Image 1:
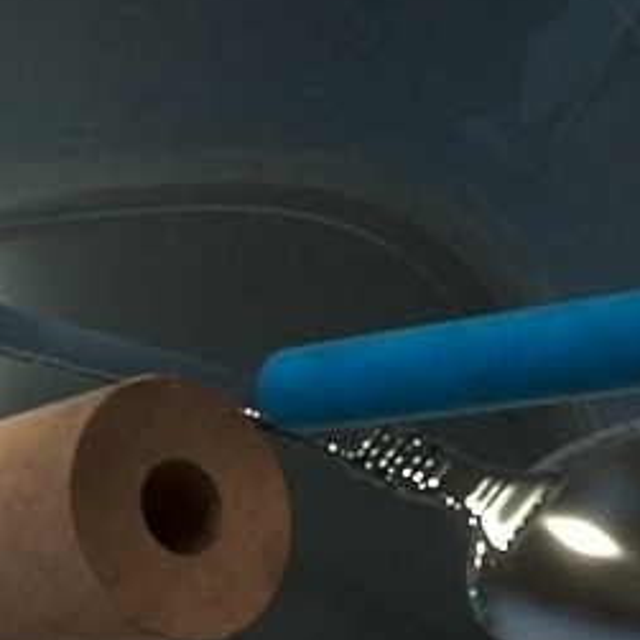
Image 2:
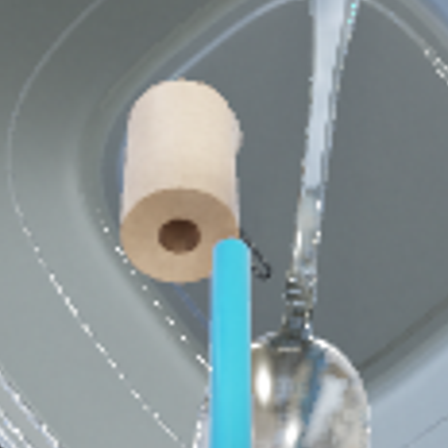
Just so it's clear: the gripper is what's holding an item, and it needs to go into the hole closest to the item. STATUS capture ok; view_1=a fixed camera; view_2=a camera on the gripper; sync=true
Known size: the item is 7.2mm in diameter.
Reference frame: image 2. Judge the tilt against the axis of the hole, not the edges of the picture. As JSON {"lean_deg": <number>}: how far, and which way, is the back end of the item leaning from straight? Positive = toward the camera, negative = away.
{"lean_deg": -5}

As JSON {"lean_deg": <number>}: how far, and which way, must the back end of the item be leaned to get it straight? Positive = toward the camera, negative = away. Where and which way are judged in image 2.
{"lean_deg": 5}

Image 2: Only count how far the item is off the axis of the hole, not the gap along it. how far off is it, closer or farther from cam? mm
closer, 2 mm

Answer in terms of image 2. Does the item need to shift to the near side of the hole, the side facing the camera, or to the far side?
far

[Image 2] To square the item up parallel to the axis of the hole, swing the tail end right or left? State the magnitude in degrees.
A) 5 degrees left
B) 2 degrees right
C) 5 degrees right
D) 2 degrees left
B
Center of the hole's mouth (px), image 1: (182, 506)
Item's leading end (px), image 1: (284, 392)
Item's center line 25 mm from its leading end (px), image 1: (519, 358)
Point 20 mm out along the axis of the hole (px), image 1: (341, 469)
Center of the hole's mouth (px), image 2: (179, 236)
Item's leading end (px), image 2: (231, 250)
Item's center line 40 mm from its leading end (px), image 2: (230, 402)
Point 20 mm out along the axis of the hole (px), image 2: (178, 296)
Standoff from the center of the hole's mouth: 8 mm
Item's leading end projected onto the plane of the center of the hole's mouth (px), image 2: (230, 227)
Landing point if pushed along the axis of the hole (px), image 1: (222, 410)

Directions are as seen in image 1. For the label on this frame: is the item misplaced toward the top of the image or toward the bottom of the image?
Top

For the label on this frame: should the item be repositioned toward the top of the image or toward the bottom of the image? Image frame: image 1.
Bottom

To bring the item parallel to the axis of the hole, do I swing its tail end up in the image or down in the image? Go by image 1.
Up

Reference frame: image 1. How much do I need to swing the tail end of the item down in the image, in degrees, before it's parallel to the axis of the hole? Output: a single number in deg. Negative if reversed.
-5
